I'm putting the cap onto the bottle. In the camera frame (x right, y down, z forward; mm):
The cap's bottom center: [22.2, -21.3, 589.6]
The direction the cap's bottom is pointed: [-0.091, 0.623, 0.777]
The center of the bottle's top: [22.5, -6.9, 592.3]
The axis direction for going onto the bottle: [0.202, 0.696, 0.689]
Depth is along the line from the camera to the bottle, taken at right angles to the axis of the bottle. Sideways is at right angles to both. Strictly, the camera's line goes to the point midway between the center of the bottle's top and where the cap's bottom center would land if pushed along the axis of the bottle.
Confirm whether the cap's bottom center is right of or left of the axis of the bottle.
Right
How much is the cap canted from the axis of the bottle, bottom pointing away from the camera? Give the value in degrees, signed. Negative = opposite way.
9
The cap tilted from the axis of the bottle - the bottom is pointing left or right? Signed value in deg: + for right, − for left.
-16
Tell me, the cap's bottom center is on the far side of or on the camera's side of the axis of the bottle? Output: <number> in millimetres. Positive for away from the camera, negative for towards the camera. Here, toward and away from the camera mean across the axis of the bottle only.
7.9
